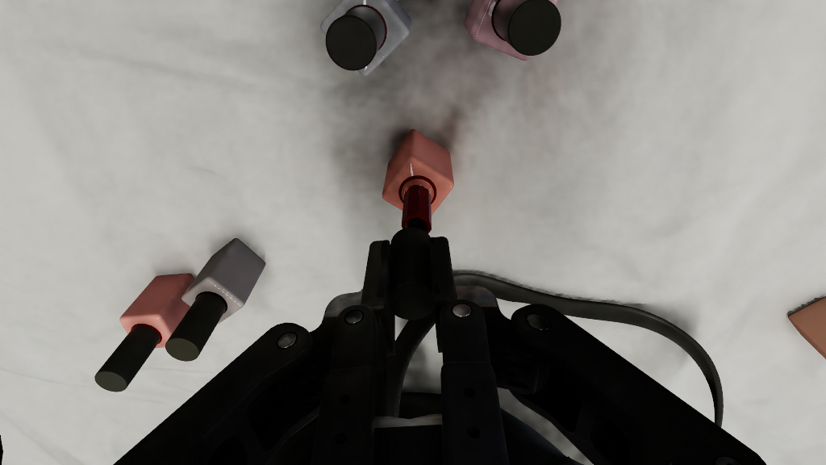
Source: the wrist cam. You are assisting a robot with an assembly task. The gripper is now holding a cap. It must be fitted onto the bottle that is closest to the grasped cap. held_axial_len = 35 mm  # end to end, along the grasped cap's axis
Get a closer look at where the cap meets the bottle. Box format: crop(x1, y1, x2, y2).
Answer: crop(350, 200, 480, 330)
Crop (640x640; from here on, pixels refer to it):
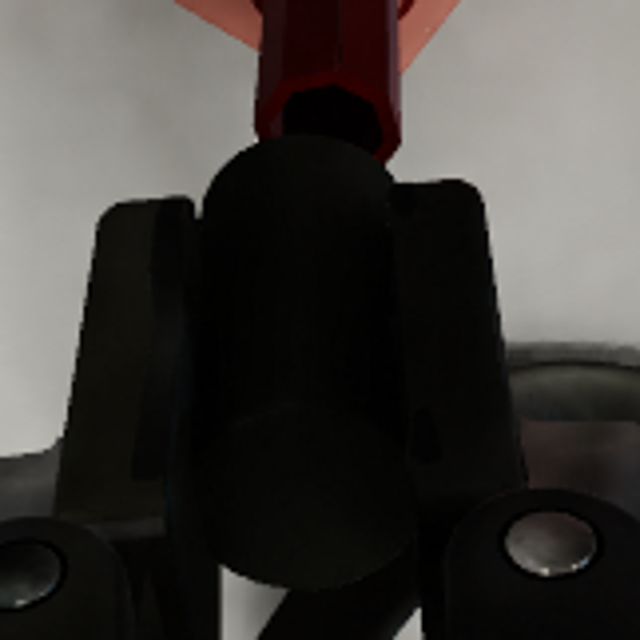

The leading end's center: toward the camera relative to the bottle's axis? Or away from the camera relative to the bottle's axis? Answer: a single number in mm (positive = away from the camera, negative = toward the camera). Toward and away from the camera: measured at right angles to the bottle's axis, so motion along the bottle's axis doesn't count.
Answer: 2
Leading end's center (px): (303,220)
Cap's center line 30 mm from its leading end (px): (302,457)
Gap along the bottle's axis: 10 mm
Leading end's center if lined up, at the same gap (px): (325,197)
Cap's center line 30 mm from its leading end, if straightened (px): (292,456)
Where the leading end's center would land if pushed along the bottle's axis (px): (306,155)
